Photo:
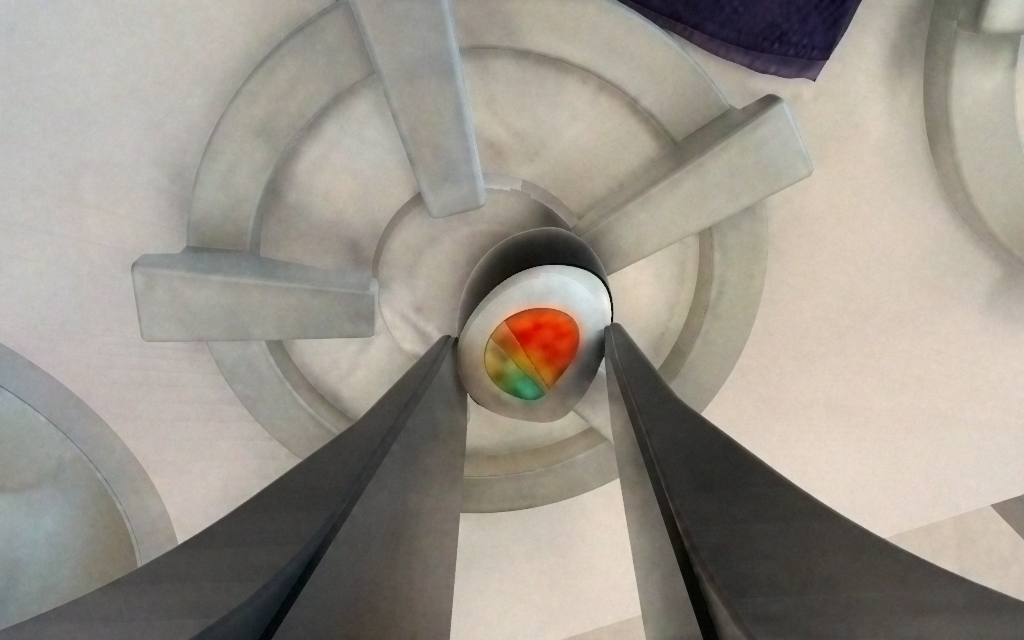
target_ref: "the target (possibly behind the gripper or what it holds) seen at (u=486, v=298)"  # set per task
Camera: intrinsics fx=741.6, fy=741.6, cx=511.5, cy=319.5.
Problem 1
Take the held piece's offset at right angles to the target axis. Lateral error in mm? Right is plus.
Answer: 9.5 mm

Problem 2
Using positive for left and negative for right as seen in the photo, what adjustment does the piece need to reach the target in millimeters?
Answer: +9.5 mm

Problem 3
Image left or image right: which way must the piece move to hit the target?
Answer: Image left

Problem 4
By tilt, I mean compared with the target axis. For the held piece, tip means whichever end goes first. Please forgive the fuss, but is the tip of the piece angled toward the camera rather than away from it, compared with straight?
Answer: No

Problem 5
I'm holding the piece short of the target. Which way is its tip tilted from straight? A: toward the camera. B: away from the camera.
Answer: B

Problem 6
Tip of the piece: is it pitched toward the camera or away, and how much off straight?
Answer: Away, 5°

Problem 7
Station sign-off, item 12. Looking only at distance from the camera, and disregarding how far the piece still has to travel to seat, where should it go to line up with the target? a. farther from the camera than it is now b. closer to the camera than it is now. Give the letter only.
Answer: a

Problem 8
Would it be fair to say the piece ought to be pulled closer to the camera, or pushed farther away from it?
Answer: pushed
